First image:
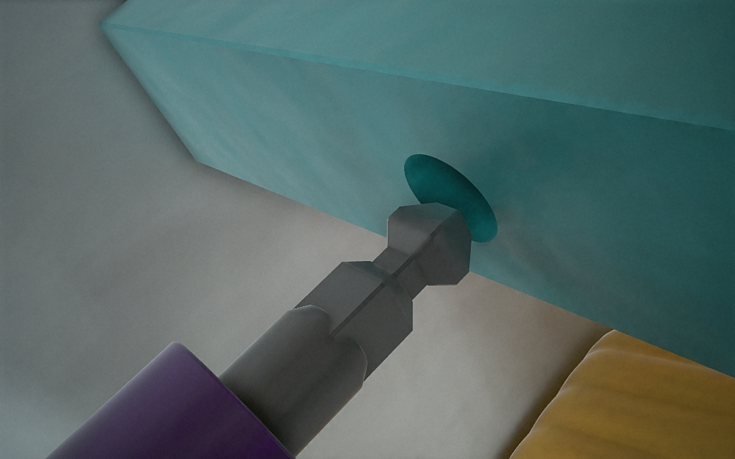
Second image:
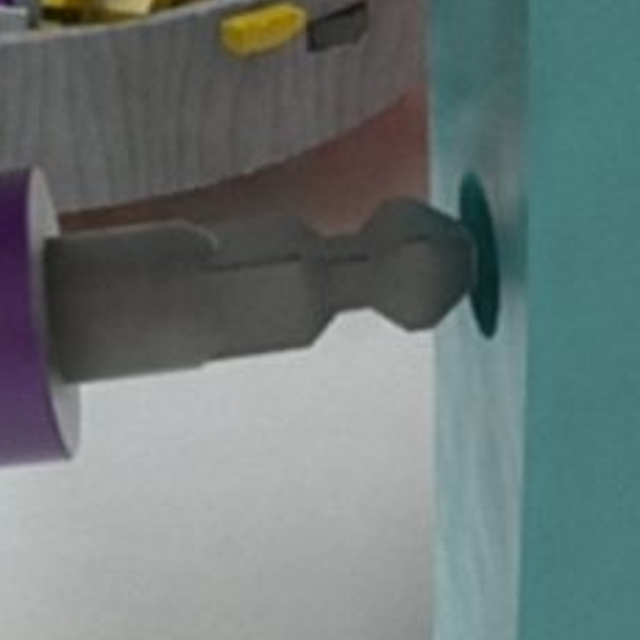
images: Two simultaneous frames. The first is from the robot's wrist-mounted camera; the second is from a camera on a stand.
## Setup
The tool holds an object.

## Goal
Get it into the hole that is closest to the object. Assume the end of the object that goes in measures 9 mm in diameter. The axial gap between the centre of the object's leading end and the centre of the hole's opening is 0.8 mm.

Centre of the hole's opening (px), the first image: (449, 199)
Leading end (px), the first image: (455, 217)
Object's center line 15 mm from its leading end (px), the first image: (339, 333)
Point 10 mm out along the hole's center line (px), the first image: (377, 276)
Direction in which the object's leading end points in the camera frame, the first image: [0.69, -0.66, 0.31]
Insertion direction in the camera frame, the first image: [0.66, -0.68, 0.34]
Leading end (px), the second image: (470, 253)
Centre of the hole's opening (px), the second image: (478, 254)
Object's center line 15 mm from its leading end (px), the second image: (222, 290)
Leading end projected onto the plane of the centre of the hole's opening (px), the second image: (483, 251)
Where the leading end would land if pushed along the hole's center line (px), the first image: (461, 211)

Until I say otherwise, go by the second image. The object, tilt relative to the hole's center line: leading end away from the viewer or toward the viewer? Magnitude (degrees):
Toward, 2°

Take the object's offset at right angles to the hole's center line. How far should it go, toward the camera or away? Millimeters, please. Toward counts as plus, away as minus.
-1.5 mm

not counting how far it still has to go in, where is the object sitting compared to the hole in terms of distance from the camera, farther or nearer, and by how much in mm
nearer, 1.5 mm

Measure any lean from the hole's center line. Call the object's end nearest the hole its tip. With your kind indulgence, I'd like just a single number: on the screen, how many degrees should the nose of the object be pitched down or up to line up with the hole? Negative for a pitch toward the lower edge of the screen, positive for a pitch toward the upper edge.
-2°

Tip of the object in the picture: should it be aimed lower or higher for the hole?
lower
